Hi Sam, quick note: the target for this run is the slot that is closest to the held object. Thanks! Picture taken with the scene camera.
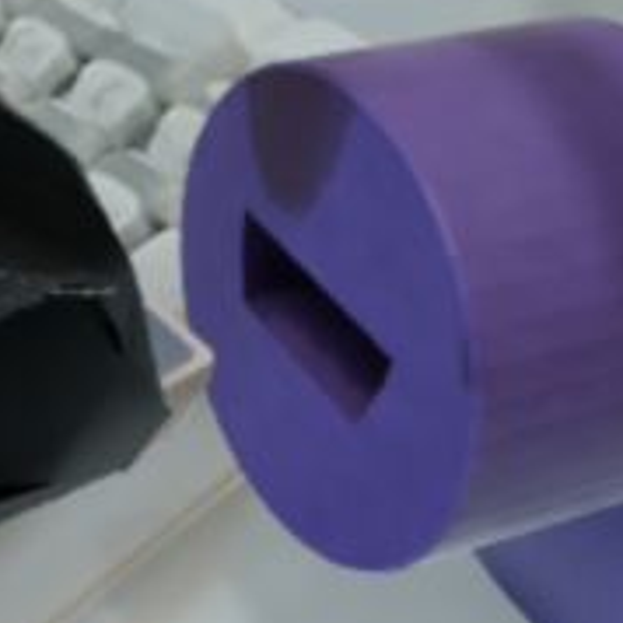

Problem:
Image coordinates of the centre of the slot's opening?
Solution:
(305, 321)
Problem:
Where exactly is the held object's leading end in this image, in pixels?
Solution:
(129, 313)
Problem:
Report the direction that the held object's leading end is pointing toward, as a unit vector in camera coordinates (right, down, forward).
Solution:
[0.84, -0.42, 0.33]
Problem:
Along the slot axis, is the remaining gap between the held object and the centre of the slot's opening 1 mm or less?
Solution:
no
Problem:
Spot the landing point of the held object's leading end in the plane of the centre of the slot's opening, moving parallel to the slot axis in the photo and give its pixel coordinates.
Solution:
(376, 259)
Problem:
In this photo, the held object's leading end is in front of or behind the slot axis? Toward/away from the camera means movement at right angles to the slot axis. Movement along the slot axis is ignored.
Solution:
in front
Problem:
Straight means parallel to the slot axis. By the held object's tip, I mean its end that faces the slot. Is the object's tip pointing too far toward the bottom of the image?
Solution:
No
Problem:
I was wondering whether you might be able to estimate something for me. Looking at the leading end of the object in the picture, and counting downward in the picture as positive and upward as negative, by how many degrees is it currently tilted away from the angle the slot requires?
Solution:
-14°
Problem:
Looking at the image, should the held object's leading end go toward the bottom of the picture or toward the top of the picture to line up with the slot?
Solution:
down
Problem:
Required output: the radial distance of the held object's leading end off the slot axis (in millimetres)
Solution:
14 mm
